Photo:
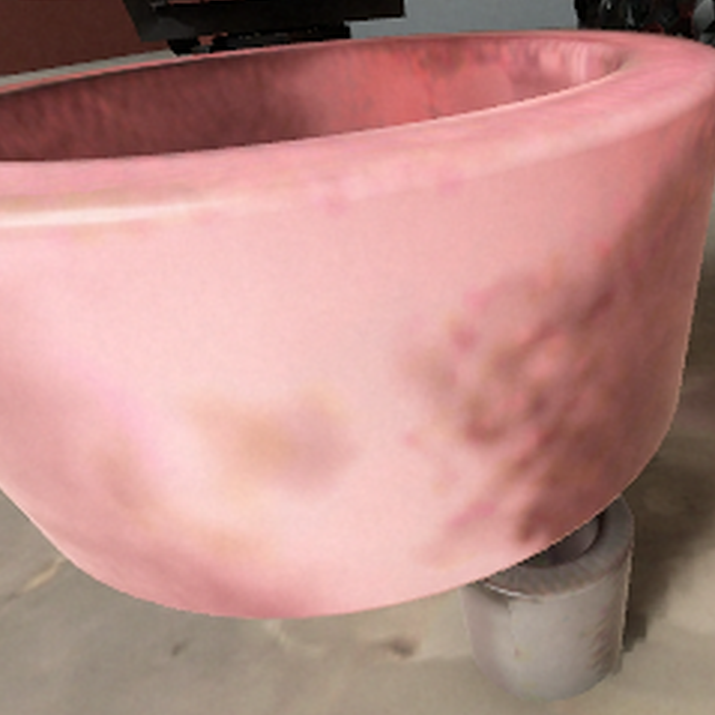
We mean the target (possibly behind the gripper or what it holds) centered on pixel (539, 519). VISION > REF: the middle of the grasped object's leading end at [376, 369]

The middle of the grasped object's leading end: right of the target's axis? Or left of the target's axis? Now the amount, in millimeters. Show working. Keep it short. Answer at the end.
Bottom at [376, 369], target at [539, 519]
Gap along the axis ≈ 26.1 mm
Pushed straight on, it lands at [416, 520]
Its miss has a component of 121.9 px left
Scale that way ≈ 6.71 px/mm
Offset = 121.9 / 6.71 = 18.2 mm
Final answer: Left, 18.2 mm
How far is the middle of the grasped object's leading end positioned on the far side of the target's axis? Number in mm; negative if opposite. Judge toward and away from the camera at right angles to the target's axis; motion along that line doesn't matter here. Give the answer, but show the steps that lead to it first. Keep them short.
Bottom at [376, 369], target at [539, 519]
Gap along the axis ≈ 26.1 mm
Pushed straight on, it lands at [416, 520]
Its miss has a component of 19.4 px away from the camera
Scale that way ≈ 4.79 px/mm
Offset = 19.4 / 4.79 = 4.1 mm
Final answer: 4.1
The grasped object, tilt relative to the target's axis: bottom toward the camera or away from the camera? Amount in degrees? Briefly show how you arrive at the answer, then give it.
Bottom at [376, 369]
20 mm back along its center line: [329, 189]
If it were straight, that would be at [328, 188]
The difference has a component of 1.1 px toward the camera
At about 2.85 px/mm, that's 1.1 / 2.85 = 0.4 mm
Its top leans asin(0.4 / 20) = 1° that way, so its bottom points away from the camera
Final answer: Away, 1°
